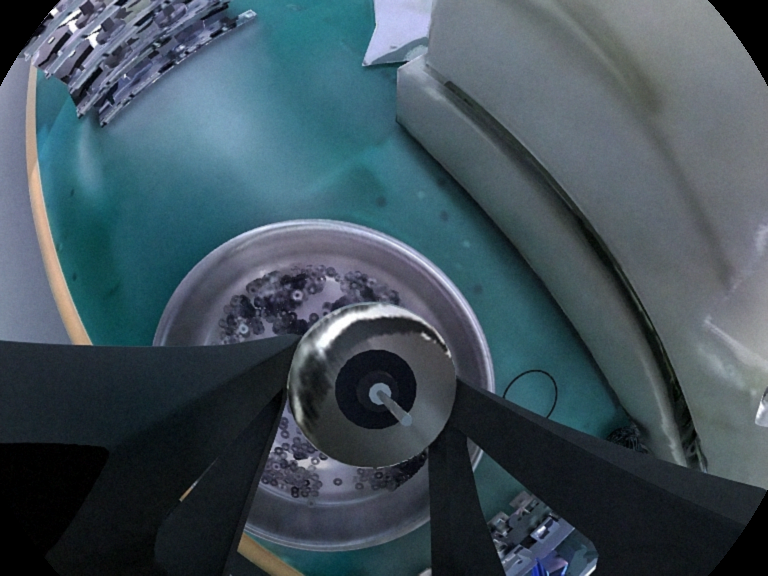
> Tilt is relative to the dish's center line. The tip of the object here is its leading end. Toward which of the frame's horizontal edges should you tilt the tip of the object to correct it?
Toward the top edge
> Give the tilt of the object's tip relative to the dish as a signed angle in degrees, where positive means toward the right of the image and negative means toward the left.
-4°
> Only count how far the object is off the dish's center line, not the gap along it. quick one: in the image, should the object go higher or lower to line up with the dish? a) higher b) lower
b
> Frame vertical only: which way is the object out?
Toward the top
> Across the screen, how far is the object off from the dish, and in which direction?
19 mm to the right
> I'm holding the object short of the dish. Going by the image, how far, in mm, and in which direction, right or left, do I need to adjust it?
19 mm, left
